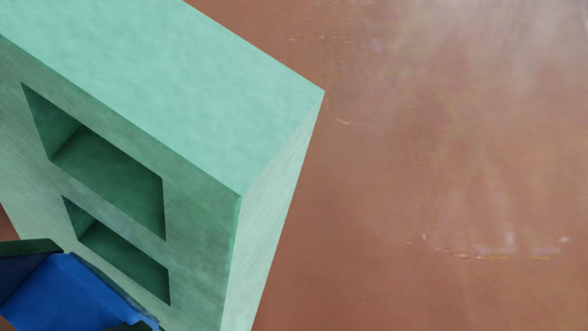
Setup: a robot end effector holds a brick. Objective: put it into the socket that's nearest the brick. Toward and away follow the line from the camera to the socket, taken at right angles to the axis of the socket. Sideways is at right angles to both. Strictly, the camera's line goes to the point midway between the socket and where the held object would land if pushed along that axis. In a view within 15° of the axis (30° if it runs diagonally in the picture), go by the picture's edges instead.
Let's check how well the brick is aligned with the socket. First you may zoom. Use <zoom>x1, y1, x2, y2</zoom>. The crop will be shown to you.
<zoom>0, 31, 300, 331</zoom>
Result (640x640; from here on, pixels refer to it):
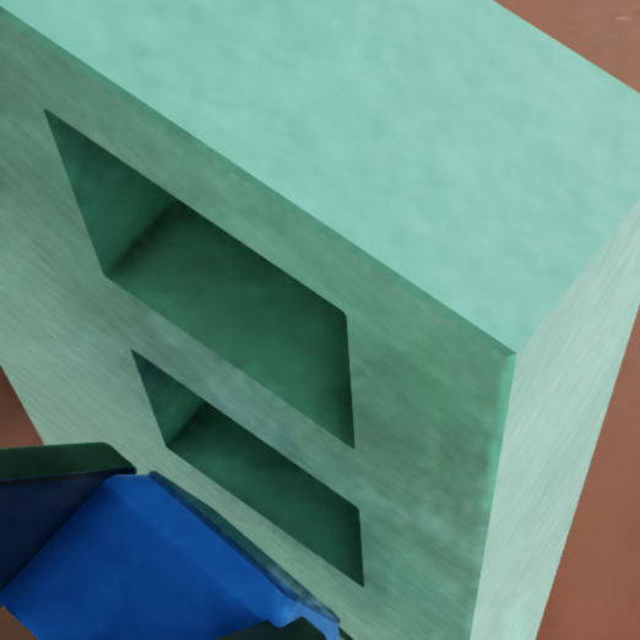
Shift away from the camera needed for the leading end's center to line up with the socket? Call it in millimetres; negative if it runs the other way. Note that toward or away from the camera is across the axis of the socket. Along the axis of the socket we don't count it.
3
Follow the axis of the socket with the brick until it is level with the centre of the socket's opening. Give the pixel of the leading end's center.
[291, 497]
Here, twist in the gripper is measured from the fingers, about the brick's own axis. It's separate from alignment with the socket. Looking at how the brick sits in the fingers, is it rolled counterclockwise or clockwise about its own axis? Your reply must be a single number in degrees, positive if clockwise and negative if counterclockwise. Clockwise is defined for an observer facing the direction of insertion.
-6
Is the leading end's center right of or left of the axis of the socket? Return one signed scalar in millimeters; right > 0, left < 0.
6
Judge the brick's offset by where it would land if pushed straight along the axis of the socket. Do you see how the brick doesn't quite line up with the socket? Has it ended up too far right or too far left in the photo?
It's ended up too far right.
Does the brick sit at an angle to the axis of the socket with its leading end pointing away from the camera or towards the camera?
Towards
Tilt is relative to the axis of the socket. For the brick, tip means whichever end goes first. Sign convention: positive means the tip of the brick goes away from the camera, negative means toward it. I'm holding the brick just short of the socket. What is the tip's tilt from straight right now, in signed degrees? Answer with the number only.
-13
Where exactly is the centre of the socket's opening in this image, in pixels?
[254, 475]
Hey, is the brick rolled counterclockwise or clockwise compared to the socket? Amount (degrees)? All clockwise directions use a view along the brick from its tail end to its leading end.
Counterclockwise, 6°
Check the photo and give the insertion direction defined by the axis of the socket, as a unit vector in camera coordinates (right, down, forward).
[0.55, -0.72, 0.43]
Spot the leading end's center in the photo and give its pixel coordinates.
[250, 546]
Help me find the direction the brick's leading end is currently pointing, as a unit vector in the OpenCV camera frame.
[0.63, -0.75, 0.21]
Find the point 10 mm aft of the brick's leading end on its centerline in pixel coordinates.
[199, 606]
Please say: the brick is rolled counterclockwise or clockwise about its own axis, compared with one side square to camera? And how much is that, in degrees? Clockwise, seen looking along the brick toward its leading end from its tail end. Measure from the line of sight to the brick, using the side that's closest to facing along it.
Counterclockwise, 21°
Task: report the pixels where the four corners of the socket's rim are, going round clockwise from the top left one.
[129, 347], [359, 508], [364, 588], [166, 447]
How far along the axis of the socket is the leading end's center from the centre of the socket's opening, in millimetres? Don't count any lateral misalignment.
9 mm
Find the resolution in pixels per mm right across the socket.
7.3
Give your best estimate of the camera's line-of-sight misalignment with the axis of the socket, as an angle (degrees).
78°
